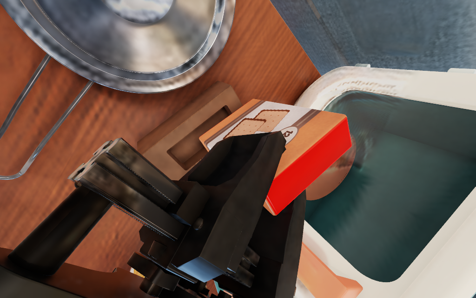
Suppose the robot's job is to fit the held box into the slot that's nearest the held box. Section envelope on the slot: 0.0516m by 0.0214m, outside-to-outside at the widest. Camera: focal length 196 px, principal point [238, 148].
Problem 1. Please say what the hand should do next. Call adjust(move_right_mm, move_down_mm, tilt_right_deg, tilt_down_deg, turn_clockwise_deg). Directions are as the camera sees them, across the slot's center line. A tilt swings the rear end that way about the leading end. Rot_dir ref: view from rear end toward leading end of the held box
adjust(-18.5, 7.1, -3, 6, -5)
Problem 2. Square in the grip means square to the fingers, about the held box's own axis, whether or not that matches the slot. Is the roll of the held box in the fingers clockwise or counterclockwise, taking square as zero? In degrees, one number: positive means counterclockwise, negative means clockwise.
-6
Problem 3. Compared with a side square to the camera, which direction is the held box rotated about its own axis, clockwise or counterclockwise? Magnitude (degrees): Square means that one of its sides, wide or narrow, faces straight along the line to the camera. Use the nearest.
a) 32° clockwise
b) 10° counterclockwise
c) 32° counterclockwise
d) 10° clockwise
a
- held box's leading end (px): [231, 127]
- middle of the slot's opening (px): [205, 138]
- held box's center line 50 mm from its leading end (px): [276, 148]
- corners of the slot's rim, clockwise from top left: [165, 151], [226, 104], [240, 127], [185, 171]
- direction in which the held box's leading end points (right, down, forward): [-0.46, -0.30, 0.83]
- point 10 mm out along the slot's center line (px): [209, 144]
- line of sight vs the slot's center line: 27°
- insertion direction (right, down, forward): [-0.42, -0.40, 0.81]
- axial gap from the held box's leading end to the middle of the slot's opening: 4 mm
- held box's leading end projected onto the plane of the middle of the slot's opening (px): [229, 125]
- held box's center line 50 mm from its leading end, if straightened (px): [271, 158]
